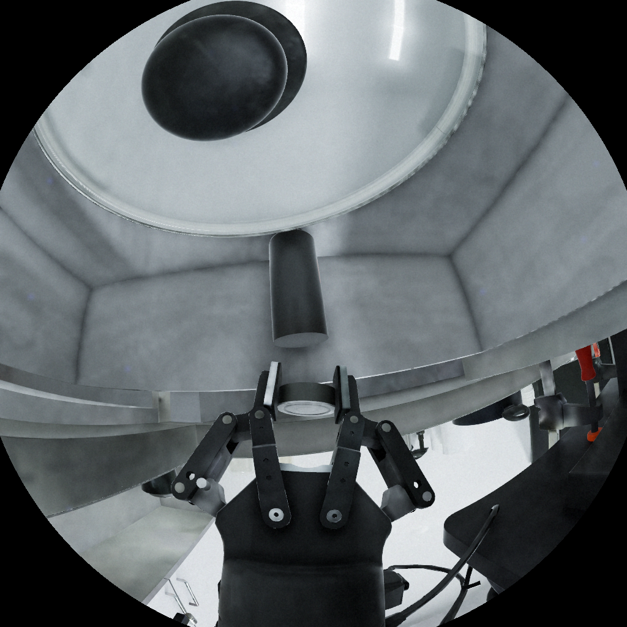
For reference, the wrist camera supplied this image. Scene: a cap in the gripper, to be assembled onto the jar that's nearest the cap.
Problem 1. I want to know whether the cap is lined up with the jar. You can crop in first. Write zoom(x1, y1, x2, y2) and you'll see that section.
zoom(220, 300, 360, 440)
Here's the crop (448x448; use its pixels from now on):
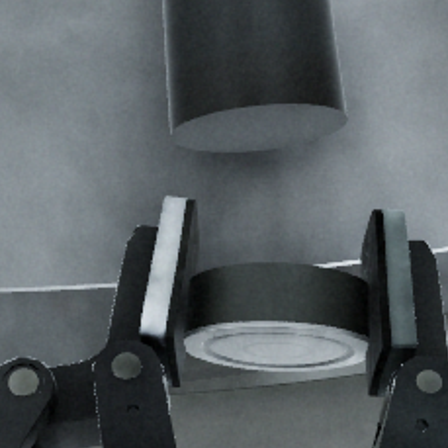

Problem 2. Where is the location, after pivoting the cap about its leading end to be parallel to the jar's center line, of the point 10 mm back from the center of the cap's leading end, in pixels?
(285, 339)

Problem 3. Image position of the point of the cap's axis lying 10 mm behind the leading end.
(278, 338)

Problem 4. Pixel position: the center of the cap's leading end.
(279, 294)

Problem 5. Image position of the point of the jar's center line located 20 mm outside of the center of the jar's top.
(268, 217)

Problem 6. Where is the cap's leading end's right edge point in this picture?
(373, 295)

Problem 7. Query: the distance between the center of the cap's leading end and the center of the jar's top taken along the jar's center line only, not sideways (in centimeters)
3.72

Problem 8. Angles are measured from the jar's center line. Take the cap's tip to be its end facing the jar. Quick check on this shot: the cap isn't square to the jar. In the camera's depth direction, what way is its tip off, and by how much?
Away from the camera, 16°

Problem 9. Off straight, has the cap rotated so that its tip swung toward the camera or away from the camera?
Away from the camera

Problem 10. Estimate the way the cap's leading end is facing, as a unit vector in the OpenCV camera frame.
[0.02, -0.80, 0.61]

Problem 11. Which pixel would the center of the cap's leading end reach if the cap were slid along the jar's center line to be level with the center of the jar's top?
(261, 130)

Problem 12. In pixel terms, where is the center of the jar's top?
(259, 130)
